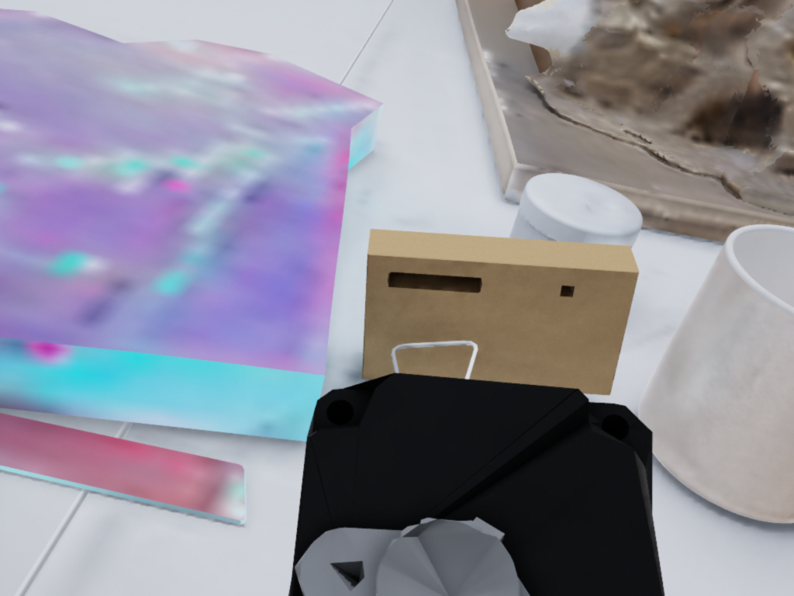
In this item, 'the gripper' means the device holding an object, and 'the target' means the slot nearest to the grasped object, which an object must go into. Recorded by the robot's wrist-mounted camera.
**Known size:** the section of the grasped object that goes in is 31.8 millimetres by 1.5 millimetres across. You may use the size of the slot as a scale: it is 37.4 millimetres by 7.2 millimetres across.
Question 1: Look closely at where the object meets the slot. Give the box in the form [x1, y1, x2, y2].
[350, 230, 510, 390]
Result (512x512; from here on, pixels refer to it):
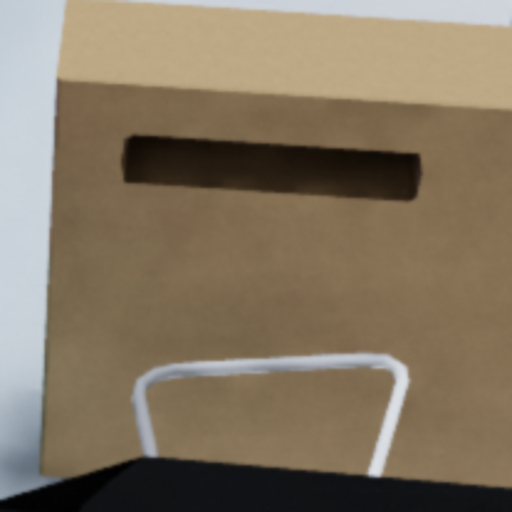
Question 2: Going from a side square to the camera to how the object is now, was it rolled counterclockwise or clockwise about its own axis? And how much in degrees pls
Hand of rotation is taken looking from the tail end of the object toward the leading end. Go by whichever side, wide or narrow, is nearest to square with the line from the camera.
6.7° counterclockwise
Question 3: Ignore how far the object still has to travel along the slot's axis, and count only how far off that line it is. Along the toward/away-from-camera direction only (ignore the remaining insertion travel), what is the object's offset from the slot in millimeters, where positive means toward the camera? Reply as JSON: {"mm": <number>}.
{"mm": -5.7}
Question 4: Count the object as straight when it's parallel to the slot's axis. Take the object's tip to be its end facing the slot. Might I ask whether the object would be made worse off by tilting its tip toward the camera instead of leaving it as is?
No
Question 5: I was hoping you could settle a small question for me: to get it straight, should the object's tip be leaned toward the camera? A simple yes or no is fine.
Yes
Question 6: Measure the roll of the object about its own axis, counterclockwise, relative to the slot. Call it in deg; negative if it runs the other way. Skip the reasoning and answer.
9.4
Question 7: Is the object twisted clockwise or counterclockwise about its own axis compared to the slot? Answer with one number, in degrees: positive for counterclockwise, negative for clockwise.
9.4
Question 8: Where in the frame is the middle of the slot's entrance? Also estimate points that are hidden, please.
(271, 168)
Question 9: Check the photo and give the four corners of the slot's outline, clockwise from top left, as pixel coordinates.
(122, 133), (424, 153), (418, 202), (119, 182)
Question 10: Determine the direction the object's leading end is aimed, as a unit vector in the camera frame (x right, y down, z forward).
[0.06, -0.51, 0.86]
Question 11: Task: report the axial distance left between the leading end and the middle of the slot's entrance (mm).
33.0
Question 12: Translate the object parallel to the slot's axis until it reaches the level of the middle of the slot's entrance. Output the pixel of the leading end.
(271, 206)
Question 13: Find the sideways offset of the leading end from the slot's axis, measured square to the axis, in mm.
5.7
